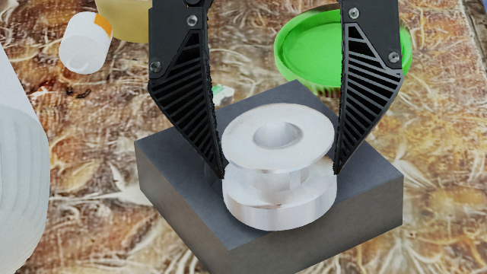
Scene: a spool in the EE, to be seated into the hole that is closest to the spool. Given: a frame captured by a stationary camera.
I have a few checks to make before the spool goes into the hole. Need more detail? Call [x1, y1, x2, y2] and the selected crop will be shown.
[160, 4, 430, 274]
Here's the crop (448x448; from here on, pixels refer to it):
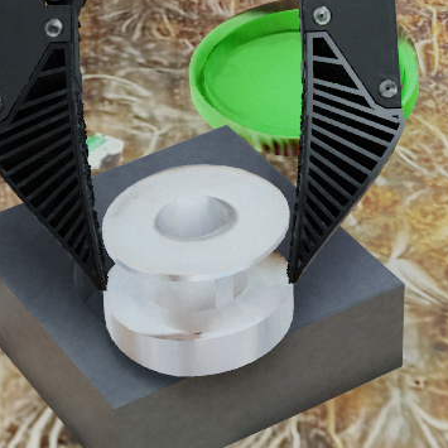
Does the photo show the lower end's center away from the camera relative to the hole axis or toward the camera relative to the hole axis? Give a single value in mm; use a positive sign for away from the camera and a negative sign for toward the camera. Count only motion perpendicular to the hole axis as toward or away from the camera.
-24.0
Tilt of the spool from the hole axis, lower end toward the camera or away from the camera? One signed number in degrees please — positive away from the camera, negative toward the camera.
-4
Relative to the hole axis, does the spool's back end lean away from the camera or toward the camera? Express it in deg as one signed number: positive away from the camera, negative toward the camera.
+4
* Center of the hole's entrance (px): (162, 273)
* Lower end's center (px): (195, 314)
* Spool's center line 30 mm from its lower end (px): (191, 221)
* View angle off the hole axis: 51°
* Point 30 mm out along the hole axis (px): (157, 187)
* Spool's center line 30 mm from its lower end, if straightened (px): (191, 226)
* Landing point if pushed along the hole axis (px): (196, 327)
